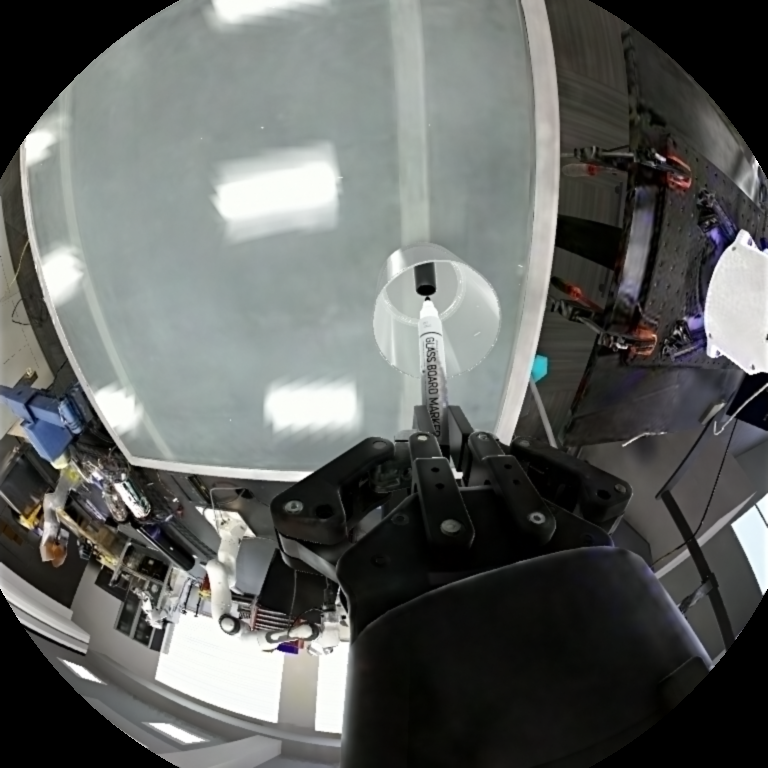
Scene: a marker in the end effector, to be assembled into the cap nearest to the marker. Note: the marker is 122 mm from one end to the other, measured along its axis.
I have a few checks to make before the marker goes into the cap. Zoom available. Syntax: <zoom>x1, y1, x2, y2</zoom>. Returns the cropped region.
<zoom>370, 270, 470, 370</zoom>
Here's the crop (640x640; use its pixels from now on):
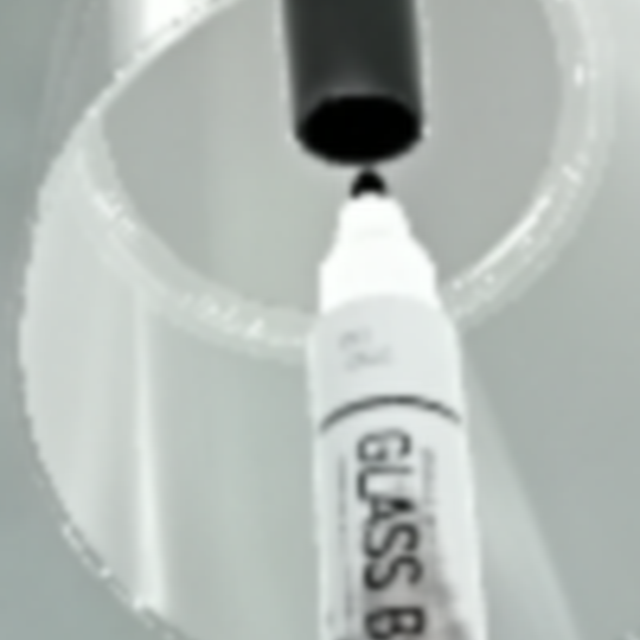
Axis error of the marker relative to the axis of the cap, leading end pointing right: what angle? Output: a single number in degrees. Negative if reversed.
-0.4
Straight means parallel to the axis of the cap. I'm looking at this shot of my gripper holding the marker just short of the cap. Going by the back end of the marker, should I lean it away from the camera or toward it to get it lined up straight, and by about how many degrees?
Away from the camera, 6.0°
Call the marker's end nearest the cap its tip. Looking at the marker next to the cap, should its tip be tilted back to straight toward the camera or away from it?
Its tip should be tilted back toward the camera.
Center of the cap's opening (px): (359, 128)
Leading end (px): (367, 170)
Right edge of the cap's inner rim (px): (417, 125)
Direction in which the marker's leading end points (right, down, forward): [0.02, -0.90, 0.43]
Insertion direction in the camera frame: [0.01, -0.94, 0.33]
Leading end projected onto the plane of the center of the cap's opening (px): (363, 120)
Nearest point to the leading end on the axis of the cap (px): (363, 179)
